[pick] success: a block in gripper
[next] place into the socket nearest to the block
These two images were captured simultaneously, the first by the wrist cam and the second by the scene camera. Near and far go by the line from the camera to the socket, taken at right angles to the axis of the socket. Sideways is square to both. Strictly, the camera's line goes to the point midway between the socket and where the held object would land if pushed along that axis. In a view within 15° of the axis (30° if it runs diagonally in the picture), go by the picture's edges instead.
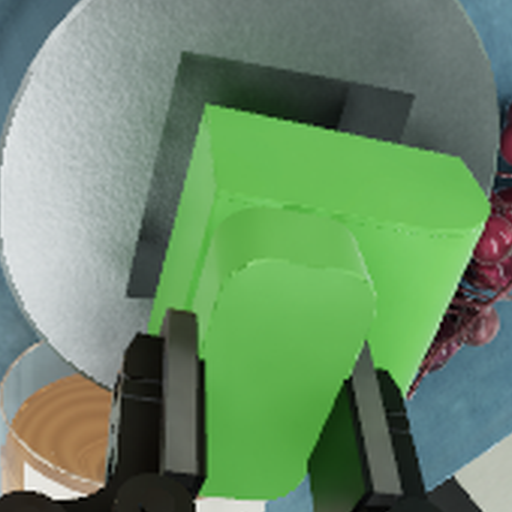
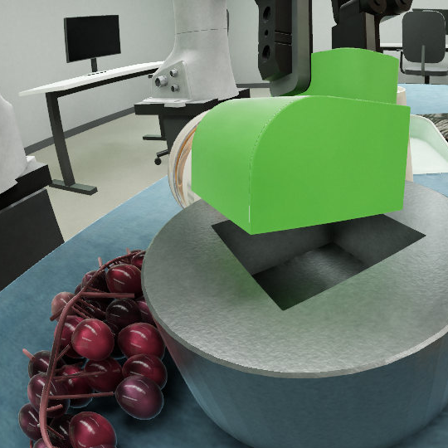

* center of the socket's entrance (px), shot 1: (272, 194)
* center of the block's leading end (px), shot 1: (300, 245)
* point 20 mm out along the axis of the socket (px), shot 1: (304, 230)
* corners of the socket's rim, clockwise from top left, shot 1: (182, 50), (415, 94), (345, 309), (124, 297)
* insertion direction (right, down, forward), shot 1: [-0.36, -0.36, 0.86]
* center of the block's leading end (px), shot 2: (289, 201)
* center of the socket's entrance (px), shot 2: (311, 232)
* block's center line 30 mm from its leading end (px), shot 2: (293, 122)
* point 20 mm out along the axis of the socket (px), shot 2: (308, 185)
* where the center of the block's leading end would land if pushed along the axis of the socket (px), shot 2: (292, 229)
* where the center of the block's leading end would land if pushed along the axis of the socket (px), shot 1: (280, 222)

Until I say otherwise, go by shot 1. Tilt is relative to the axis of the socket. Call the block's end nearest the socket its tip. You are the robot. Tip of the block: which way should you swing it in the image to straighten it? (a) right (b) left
b

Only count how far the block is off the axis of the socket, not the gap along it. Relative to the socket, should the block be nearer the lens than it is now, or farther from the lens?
Nearer

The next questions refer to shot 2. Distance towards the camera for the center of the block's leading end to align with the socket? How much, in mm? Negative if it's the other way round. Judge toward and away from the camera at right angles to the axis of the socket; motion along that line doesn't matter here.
+4.1

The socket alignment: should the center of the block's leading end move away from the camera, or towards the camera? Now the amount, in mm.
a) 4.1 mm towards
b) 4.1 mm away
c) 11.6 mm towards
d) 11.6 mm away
a
